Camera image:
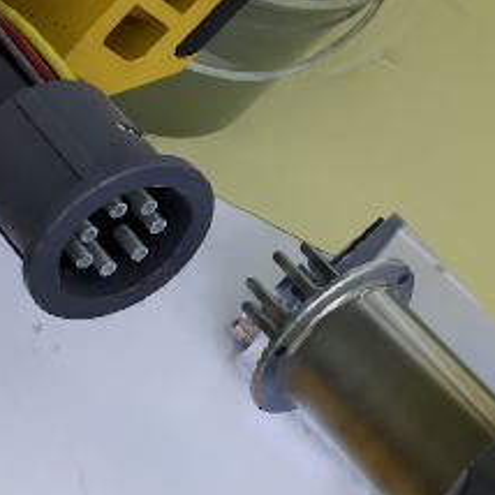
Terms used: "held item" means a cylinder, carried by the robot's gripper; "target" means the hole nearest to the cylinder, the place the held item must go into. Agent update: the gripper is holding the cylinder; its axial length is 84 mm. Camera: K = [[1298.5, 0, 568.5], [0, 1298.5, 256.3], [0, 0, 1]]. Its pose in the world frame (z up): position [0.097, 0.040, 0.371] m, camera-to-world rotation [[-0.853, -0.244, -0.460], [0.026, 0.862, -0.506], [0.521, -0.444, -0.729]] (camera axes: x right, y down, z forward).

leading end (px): (276,275)
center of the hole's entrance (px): (127,244)
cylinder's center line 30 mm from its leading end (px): (412,417)
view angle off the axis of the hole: 55°
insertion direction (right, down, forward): [-0.67, -0.65, 0.37]
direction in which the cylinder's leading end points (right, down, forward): [-0.69, -0.65, 0.31]
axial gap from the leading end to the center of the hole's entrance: 18.5 mm
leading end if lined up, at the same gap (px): (197,328)
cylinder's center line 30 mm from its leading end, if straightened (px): (404,418)
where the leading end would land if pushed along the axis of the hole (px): (205,196)
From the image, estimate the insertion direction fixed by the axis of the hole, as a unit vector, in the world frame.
[0.56, -0.76, -0.33]
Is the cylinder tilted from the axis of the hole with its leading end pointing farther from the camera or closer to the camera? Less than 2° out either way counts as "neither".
closer
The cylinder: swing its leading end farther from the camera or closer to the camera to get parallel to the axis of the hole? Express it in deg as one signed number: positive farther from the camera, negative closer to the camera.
3
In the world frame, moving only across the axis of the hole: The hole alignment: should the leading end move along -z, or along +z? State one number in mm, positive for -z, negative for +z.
4.7
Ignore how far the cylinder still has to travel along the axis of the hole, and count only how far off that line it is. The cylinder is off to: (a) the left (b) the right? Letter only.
b
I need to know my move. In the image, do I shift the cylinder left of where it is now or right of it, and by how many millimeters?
Left of it, 13.2 mm
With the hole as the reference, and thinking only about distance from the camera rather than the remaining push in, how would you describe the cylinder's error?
Further from the camera than the target
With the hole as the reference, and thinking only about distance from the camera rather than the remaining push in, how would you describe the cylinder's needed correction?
Closer to the camera
